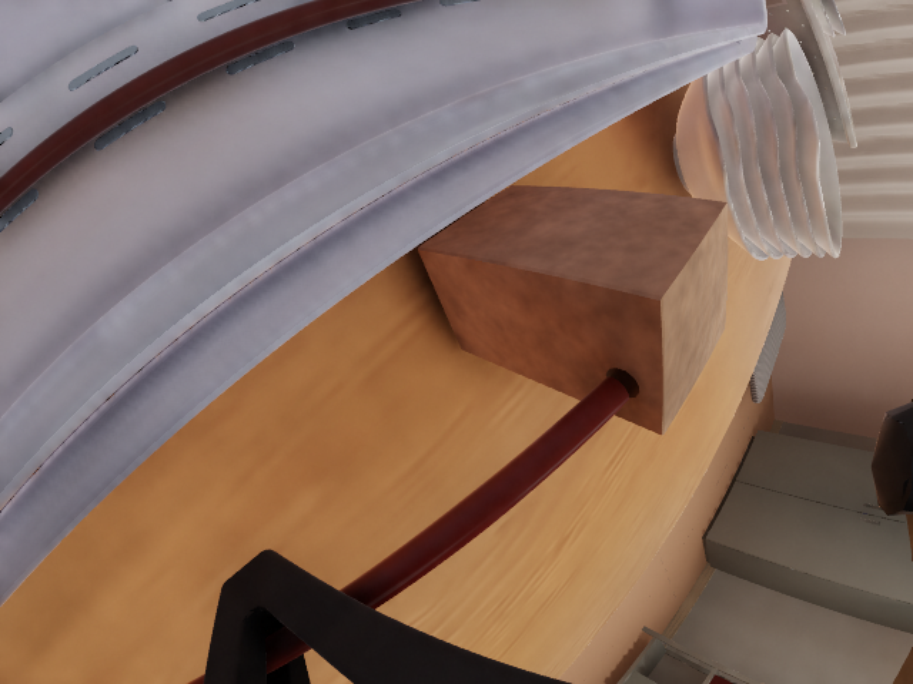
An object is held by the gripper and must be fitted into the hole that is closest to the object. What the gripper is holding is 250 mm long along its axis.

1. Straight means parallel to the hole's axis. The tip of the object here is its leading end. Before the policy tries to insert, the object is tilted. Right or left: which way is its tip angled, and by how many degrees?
Right, 7.7 degrees
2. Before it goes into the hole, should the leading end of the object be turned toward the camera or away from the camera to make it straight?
away
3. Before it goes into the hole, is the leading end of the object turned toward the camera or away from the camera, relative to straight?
toward
